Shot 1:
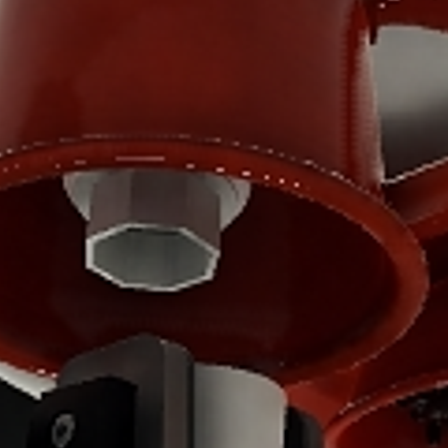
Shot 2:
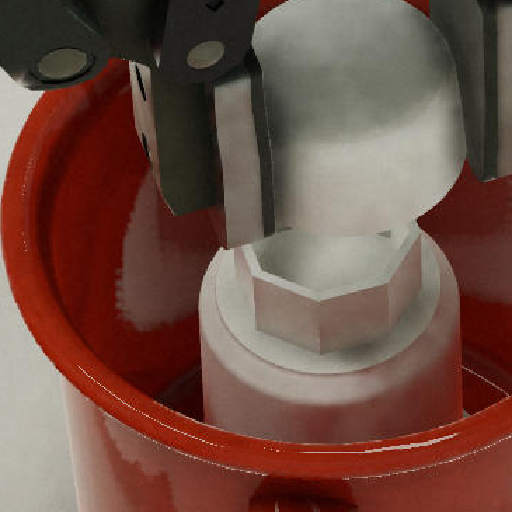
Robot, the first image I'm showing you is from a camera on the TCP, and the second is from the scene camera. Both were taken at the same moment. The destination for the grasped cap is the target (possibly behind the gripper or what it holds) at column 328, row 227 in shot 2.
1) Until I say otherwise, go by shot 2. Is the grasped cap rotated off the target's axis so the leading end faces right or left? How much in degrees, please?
right, 1 degree
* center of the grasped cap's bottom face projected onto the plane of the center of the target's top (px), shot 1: (194, 242)
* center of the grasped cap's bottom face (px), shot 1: (187, 400)
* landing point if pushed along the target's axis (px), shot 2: (351, 282)
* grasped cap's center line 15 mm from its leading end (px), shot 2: (342, 69)
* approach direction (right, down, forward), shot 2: [0.05, 0.63, 0.78]
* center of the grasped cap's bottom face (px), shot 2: (346, 142)
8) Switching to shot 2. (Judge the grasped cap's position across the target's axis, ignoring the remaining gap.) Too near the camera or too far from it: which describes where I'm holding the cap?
Too near the camera.
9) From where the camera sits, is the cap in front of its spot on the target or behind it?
in front
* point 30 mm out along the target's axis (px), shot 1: (139, 412)
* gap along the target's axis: 29.9 mm
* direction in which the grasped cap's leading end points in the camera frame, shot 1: [0.00, -0.87, 0.49]
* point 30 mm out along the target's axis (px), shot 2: (322, 86)
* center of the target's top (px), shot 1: (151, 258)
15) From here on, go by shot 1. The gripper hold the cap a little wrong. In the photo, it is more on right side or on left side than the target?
Right side
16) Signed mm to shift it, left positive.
7.8 mm
